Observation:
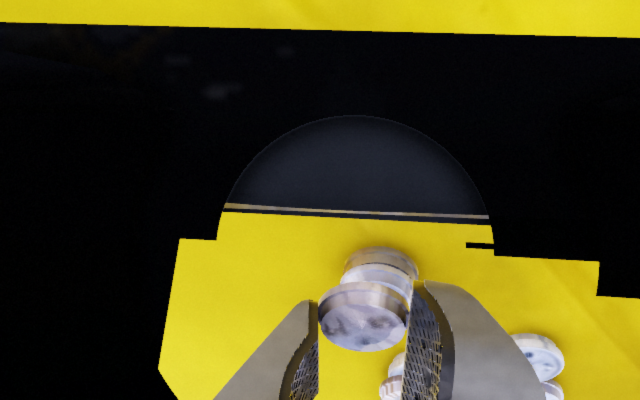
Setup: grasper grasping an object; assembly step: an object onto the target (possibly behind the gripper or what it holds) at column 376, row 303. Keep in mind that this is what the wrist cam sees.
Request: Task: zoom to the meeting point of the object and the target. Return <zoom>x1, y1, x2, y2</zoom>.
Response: <zoom>180, 130, 450, 400</zoom>
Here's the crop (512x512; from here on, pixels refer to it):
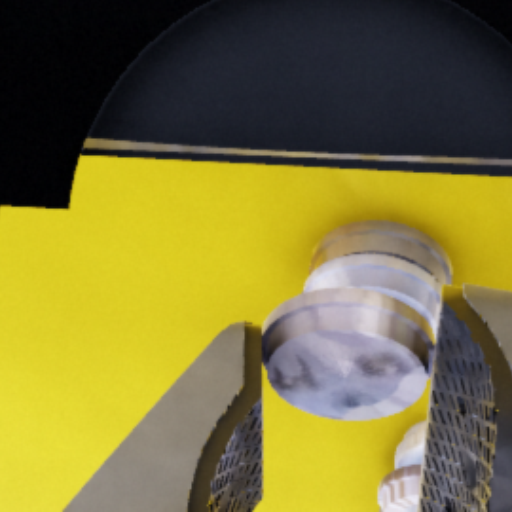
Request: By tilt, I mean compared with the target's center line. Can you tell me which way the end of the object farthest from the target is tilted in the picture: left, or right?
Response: Right
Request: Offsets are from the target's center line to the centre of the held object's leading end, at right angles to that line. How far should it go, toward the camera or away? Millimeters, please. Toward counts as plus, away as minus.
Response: -19.7 mm
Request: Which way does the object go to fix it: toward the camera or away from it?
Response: Away from the camera, 19.7 mm.
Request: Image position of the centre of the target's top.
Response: x=371, y=329
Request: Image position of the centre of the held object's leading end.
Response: x=347, y=339
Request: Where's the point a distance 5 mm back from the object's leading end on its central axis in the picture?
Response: x=346, y=368
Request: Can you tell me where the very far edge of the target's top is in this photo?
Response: x=367, y=368
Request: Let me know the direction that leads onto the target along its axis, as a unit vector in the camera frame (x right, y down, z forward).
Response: [0.15, -0.66, 0.74]
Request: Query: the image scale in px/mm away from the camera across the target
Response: 3.5
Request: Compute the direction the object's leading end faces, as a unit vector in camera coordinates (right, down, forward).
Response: [0.10, -0.67, 0.73]
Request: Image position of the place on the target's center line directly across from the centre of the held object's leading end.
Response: x=364, y=416
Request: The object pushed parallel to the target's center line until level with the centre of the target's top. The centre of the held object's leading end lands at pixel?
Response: x=357, y=251
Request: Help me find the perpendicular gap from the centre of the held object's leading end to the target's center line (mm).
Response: 20.1 mm
